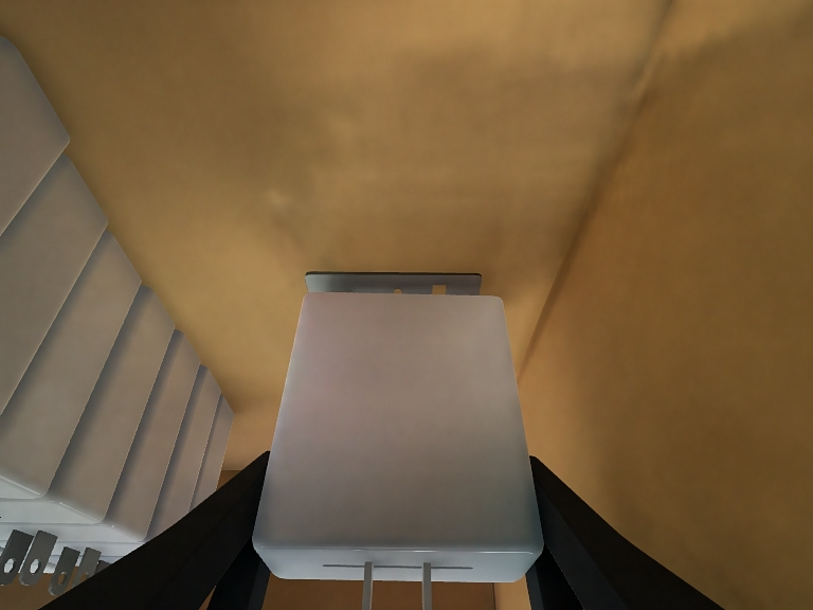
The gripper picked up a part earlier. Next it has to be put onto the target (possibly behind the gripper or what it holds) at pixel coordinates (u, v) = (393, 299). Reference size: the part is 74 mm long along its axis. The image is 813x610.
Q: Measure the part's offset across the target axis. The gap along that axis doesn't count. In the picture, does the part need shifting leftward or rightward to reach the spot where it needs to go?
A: It needs shifting leftward.
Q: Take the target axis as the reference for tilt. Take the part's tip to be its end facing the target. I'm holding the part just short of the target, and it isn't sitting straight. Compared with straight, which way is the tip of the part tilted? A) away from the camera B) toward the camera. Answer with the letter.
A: A
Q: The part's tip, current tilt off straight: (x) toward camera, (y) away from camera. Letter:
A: y
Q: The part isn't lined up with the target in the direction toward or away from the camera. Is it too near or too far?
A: Too near
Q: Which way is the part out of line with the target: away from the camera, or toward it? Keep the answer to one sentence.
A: It is out of line toward the camera.
